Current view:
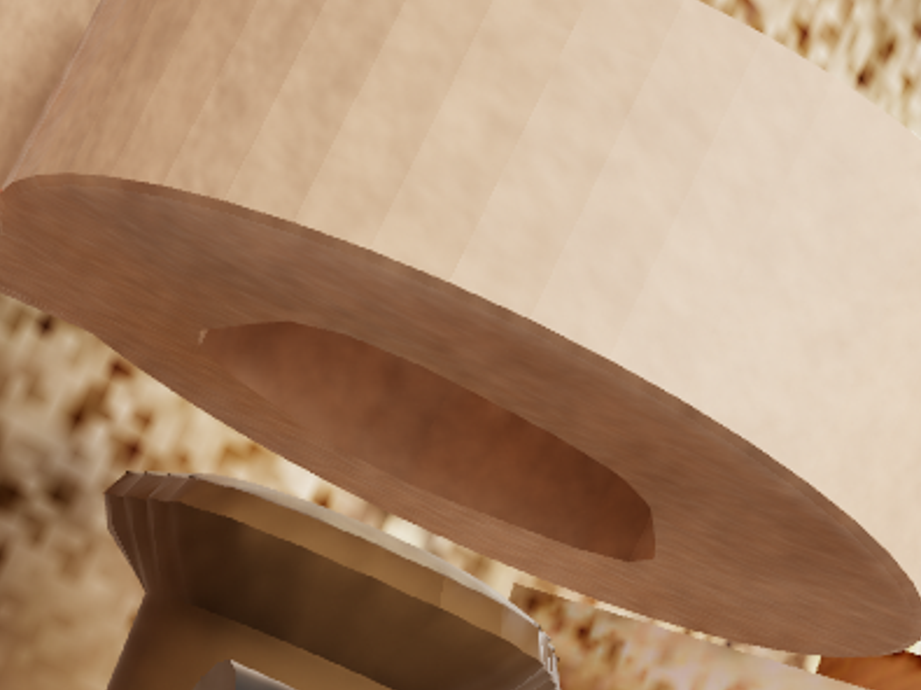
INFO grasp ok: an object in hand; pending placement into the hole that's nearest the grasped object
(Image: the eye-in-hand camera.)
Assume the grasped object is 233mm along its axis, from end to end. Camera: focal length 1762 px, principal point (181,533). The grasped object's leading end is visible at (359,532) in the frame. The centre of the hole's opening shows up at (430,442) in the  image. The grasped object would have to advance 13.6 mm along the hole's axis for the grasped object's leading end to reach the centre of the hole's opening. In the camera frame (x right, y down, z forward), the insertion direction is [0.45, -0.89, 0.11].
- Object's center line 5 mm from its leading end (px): (340,576)
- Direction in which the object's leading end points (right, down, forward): [0.40, -0.91, 0.10]

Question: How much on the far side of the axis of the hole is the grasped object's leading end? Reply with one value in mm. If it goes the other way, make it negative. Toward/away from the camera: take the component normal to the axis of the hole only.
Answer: -7.1

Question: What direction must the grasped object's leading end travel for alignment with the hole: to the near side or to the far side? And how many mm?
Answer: 7.1 mm to the far side

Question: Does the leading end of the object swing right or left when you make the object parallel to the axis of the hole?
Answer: Right

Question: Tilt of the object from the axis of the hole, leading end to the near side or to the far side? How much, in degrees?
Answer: 1° to the near side
